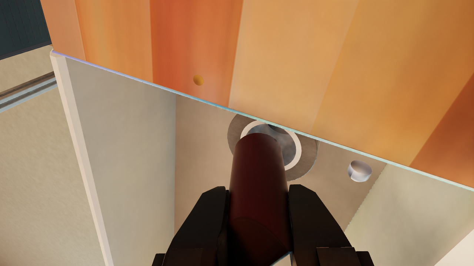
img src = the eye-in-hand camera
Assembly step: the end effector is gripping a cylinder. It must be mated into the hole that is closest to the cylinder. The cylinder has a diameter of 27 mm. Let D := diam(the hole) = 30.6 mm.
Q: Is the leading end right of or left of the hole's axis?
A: Left
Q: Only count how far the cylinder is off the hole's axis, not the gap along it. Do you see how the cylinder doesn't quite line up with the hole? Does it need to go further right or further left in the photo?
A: It needs to go further right.
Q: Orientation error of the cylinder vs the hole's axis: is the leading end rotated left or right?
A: Left
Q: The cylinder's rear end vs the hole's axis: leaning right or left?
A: Right
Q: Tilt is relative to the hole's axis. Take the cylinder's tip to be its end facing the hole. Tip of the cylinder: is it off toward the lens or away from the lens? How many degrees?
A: Away from the lens, 12°
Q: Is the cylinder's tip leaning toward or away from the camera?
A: It's leaning away from the camera.
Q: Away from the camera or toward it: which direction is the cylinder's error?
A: Away from the camera.
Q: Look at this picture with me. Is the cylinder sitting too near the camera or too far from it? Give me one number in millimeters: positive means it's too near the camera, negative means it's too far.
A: -2 mm
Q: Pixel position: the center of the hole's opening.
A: [269, 146]
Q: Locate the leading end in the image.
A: [257, 153]
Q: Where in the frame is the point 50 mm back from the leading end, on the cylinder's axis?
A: [258, 217]
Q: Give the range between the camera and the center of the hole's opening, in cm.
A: 16.5 cm
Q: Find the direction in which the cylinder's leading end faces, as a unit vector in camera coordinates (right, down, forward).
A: [0.05, -0.46, 0.89]
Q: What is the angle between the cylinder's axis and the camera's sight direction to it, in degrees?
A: 31°
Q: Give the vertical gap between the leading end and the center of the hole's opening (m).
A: 0.008 m
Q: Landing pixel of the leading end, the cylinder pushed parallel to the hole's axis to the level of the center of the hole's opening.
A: [261, 145]
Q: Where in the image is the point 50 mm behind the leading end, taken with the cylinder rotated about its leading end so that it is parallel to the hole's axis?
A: [222, 220]
